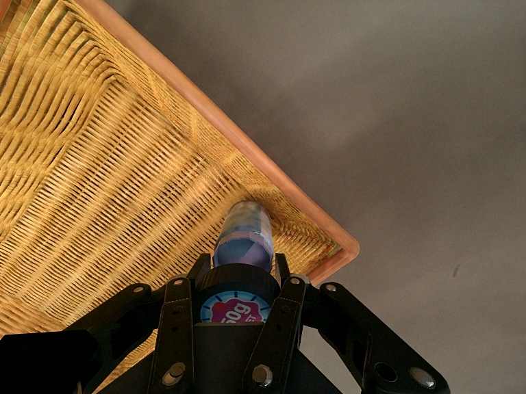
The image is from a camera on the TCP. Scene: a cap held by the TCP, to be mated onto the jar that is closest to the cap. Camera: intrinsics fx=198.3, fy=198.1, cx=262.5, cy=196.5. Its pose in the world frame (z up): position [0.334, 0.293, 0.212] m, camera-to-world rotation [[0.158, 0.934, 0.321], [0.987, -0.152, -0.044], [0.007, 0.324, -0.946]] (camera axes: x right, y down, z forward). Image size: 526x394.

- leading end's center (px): (238, 295)
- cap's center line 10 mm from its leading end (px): (236, 310)
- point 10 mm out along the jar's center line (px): (241, 272)
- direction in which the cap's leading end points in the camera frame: [-0.01, -0.40, 0.92]
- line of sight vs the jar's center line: 38°
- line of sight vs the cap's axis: 50°
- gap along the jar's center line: 30 mm
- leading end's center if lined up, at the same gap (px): (238, 295)
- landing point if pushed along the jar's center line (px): (243, 264)
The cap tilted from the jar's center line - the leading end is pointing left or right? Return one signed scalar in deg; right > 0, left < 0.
-1
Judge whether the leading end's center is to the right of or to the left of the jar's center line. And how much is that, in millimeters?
0 mm
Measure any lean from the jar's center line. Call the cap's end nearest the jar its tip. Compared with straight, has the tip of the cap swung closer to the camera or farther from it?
closer
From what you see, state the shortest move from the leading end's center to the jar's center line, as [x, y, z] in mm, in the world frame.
[-0.6, -0.2, 0.0]
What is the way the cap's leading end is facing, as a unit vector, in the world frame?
[-0.08, 0.01, -1.00]
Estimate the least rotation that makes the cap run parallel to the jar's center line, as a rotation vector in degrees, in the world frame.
[-1, -5, 0]
